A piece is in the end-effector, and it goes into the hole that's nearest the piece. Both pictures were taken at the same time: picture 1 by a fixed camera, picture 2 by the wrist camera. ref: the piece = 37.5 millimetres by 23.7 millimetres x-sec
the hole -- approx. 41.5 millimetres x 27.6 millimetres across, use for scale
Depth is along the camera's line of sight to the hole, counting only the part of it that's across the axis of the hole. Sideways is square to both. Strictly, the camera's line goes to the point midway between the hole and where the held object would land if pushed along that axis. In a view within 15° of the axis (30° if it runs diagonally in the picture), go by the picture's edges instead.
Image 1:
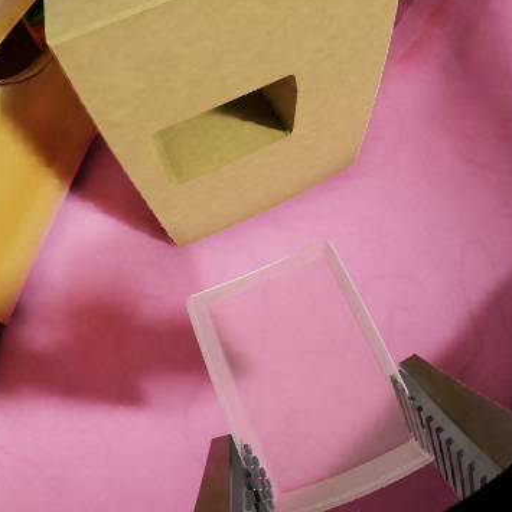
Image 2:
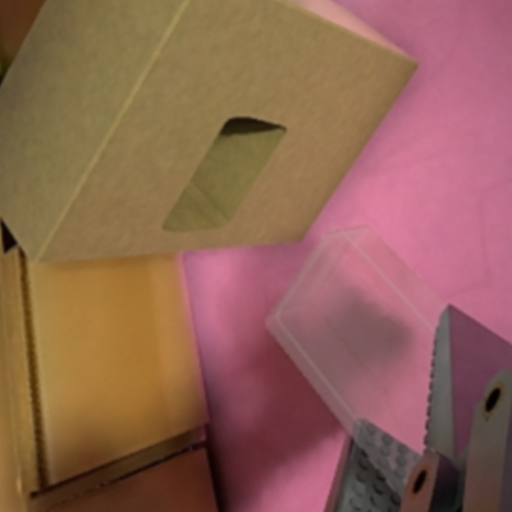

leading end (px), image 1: [260, 274]
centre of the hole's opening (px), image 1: [230, 135]
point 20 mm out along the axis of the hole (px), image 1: [264, 196]
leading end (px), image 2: [314, 268]
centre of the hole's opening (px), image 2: [227, 176]
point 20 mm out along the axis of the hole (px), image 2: [268, 219]
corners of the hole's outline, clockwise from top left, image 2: [230, 114], [290, 125], [224, 229], [157, 232]
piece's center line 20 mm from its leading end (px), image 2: [358, 319]
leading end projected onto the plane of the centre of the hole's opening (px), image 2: [246, 198]
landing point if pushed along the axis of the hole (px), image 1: [210, 173]
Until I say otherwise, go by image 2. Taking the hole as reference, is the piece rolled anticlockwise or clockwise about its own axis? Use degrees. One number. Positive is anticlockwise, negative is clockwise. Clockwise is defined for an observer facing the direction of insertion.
6.4
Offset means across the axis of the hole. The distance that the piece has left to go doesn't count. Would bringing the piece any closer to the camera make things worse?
No
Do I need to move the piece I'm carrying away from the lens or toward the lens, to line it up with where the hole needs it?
I need to move it toward the lens.
